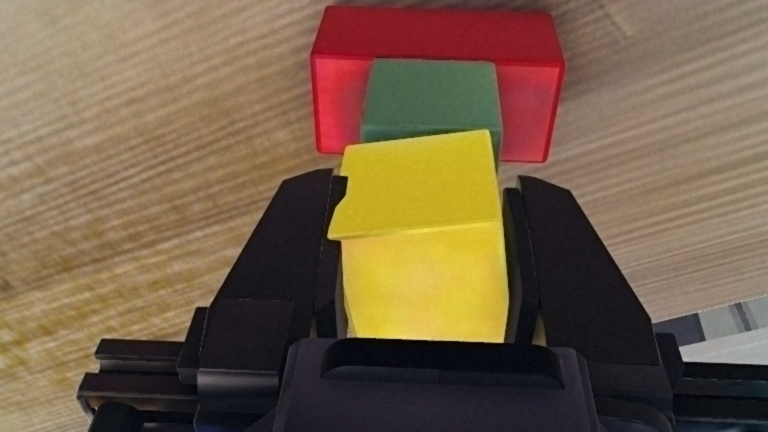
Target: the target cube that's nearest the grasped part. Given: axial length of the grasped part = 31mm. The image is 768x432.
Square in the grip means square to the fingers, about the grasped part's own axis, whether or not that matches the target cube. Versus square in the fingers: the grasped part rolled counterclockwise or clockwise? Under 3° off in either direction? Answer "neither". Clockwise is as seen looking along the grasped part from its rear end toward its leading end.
Counterclockwise
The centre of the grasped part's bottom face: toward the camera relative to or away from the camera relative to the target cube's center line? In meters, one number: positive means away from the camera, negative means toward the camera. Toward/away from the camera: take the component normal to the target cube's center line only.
-0.0005
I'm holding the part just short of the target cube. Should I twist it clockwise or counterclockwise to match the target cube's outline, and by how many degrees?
Clockwise, 10 degrees.
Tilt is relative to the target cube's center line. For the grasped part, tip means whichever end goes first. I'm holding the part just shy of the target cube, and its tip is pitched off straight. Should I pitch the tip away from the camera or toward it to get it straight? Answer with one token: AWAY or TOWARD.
TOWARD
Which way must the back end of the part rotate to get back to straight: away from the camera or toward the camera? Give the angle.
Away from the camera, 4°
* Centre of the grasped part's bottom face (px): (425, 196)
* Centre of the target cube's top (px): (428, 186)
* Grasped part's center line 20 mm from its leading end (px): (424, 256)
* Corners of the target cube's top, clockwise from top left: (358, 125), (504, 130), (490, 240), (362, 234)
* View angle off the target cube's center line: 37°
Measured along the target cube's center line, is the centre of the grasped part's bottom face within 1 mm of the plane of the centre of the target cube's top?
No
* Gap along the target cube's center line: 0.0042 m
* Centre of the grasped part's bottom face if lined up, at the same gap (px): (428, 198)
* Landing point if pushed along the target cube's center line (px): (425, 184)
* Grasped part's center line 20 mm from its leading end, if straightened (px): (422, 262)
